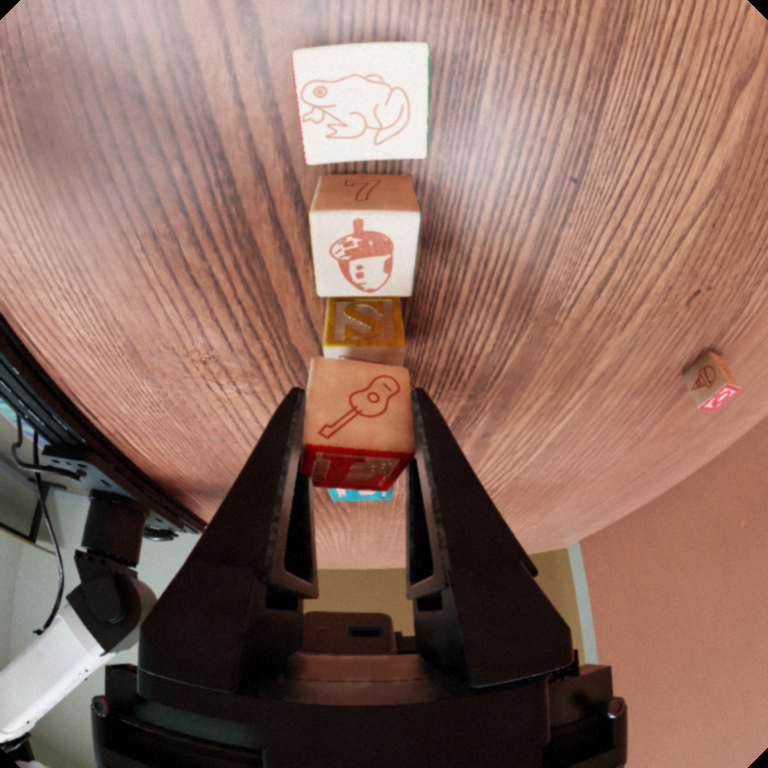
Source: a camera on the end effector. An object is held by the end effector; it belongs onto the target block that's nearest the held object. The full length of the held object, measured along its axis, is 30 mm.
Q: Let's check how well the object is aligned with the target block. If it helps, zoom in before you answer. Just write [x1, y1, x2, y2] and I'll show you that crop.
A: [210, 220, 530, 540]
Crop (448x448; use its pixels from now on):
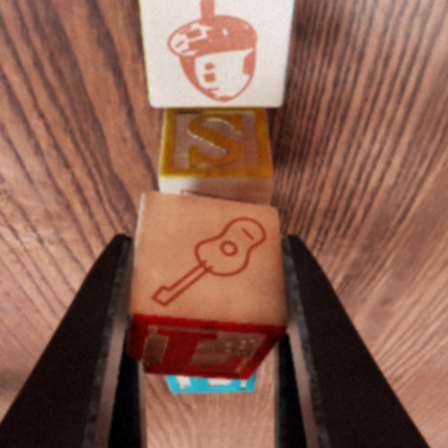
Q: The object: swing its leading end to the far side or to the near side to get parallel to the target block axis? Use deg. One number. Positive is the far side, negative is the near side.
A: 0
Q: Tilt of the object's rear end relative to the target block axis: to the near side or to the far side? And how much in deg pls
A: 0°
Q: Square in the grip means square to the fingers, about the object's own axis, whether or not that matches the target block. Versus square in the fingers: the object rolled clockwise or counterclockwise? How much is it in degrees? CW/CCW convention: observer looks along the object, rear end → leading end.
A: clockwise, 12°
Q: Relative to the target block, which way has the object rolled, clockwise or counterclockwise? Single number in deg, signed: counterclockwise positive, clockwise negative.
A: -12
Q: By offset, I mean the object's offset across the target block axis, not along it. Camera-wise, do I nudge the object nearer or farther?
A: farther
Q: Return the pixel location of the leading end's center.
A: [199, 236]
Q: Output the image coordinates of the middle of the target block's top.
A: [216, 214]
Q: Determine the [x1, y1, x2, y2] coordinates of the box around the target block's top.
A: [156, 177, 274, 245]
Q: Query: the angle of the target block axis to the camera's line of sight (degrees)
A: 52°
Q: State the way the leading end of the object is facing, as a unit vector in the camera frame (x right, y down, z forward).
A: [-0.04, -0.80, 0.60]
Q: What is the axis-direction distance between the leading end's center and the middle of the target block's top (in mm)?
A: 17.0 mm
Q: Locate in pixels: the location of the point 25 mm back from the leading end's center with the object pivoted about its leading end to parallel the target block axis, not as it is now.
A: [198, 333]
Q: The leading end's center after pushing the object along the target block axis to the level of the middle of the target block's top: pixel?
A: [200, 182]
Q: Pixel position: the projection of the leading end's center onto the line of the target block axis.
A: [216, 265]
